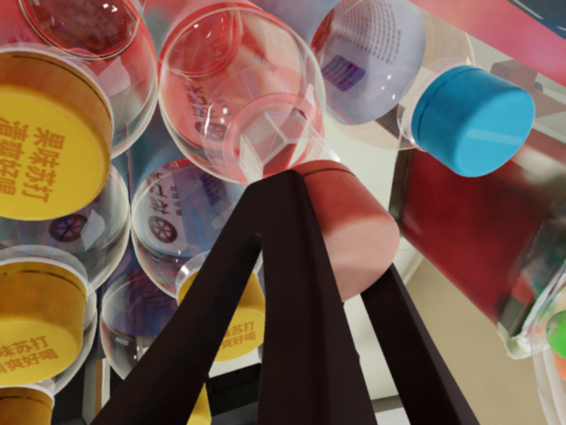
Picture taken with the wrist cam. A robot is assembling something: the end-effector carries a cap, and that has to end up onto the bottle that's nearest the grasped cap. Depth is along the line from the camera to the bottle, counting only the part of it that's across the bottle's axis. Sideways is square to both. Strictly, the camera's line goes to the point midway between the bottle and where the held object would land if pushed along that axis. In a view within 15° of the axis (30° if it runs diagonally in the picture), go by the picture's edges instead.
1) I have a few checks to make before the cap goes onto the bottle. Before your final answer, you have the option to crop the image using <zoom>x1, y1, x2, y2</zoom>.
<zoom>200, 130, 410, 340</zoom>
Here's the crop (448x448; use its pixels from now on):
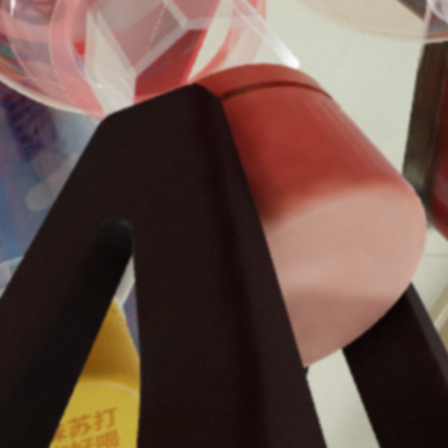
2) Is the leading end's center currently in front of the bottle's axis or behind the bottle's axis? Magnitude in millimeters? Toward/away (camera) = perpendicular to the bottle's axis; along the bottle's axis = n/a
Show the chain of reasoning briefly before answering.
Leading end at (226, 170), bottle at (209, 101)
Gap along the axis ≈ 7.9 mm
Pushed straight on, it lands at (203, 134)
Its miss has a component of 23.1 px away from the viewer
Scale that way ≈ 6.18 px/mm
Offset = 23.1 / 6.18 = 3.7 mm
=> behind, 3.7 mm
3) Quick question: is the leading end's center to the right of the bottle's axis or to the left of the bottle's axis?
left
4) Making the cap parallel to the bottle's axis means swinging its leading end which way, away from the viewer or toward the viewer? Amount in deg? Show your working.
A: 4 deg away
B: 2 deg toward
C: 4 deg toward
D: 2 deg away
If it were straight, the cap would be seen about 44° from end-on
It's seen about 48° from end-on
Its tail end leans 48 - 44 = 4° away from the viewer, so its leading end points toward the viewer
=> A
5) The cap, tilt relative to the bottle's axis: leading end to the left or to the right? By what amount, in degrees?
left, 1 deg
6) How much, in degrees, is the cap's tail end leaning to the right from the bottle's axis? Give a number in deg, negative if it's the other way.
1
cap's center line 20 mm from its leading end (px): (310, 291)
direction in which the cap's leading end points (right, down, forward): [-0.38, -0.62, 0.68]
